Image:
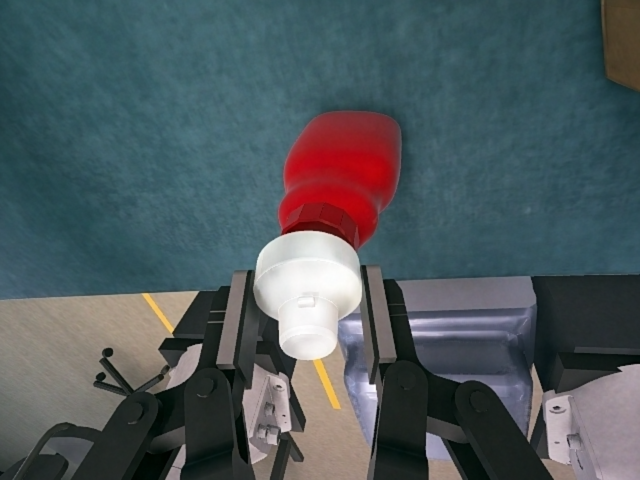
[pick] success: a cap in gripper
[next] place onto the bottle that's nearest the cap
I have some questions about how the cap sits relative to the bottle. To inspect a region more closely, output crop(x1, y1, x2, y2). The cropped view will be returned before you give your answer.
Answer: crop(190, 160, 420, 390)
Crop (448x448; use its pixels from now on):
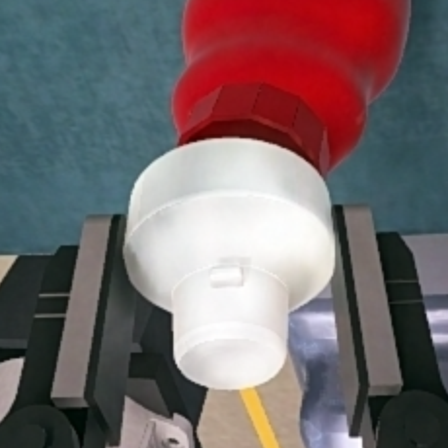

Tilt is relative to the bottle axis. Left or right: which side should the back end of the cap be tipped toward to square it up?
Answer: Left

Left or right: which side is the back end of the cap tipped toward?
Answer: Right

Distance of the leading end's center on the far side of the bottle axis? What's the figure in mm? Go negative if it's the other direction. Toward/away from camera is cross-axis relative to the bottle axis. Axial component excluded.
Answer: -2.7

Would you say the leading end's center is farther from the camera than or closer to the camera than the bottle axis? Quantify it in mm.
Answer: closer, 2.7 mm

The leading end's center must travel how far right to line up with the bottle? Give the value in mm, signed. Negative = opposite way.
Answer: 1.3

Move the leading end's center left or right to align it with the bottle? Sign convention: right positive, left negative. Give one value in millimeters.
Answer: 1.3

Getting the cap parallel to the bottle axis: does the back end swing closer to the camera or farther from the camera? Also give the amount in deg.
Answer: closer, 4°

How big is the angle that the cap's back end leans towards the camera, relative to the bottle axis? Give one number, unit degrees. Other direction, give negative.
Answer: -4

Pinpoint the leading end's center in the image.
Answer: (230, 208)

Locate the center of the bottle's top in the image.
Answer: (246, 178)

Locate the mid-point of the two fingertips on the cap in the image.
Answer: (230, 257)

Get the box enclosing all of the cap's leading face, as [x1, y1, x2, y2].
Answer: [130, 136, 329, 268]

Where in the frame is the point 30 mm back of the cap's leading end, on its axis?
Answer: (230, 336)

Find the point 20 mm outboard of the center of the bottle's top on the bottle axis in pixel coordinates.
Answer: (227, 238)

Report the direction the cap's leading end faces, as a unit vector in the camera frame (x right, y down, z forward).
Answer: [-0.02, -0.70, 0.72]

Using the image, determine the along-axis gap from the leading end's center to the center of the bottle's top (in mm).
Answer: 14.2 mm

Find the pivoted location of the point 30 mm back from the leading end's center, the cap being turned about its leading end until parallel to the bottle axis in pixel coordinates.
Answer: (193, 321)

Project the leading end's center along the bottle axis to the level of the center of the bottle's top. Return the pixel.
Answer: (244, 167)
